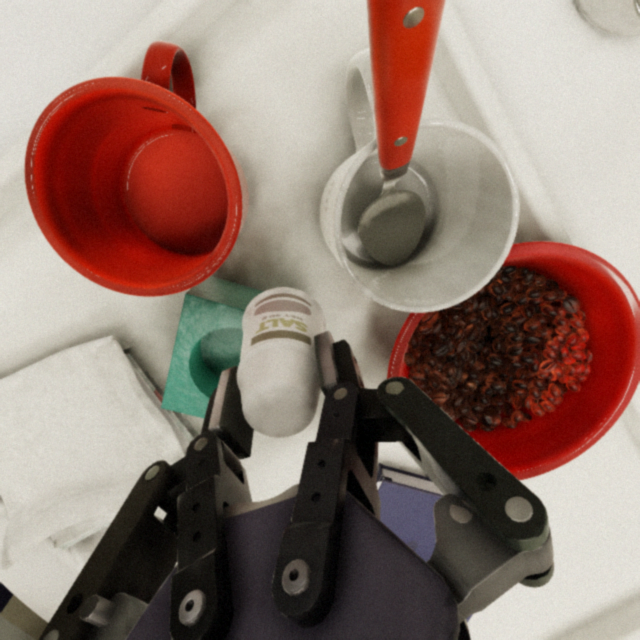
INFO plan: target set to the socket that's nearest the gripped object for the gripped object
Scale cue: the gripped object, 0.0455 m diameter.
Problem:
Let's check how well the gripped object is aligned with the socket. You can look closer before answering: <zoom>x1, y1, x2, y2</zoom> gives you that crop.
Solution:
<zoom>160, 100, 530, 470</zoom>
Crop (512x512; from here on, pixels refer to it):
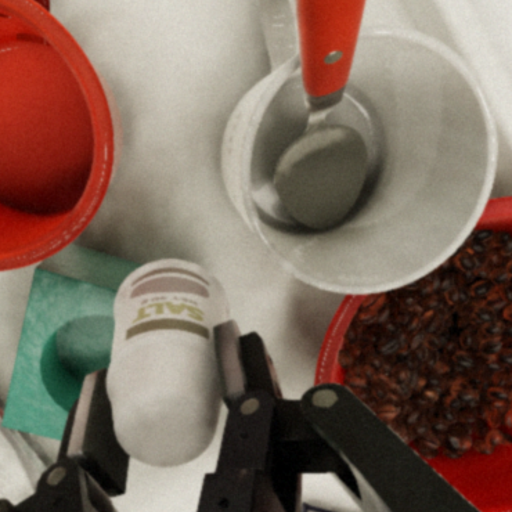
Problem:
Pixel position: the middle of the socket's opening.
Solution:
(100, 370)
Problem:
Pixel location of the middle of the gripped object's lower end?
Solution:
(172, 311)
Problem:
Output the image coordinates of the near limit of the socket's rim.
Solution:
(113, 317)
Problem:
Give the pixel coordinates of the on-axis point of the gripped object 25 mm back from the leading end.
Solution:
(170, 345)
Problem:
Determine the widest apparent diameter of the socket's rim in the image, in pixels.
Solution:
120 px
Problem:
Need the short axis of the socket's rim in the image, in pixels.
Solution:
106 px
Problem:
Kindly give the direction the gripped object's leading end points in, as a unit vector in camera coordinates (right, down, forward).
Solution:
[-0.06, -0.47, 0.88]
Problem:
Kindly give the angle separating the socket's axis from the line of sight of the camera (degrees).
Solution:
27.5°
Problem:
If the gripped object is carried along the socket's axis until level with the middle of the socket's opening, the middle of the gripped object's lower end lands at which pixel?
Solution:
(173, 302)
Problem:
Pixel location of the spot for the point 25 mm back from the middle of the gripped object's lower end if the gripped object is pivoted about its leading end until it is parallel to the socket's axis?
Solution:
(169, 334)
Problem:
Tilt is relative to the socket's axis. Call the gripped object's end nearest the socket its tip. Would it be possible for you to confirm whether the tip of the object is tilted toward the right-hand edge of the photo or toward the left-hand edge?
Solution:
It is tilted toward the left-hand edge.
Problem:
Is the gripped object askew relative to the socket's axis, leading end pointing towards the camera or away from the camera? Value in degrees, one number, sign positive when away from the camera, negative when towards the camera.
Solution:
-9.0
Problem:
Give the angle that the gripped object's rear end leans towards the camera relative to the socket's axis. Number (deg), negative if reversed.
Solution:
-9.0
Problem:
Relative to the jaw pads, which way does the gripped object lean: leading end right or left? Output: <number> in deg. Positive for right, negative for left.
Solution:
-0.8
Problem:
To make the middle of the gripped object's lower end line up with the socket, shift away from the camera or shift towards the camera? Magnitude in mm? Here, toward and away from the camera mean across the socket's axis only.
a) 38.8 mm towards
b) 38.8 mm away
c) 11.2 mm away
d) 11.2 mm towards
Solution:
b
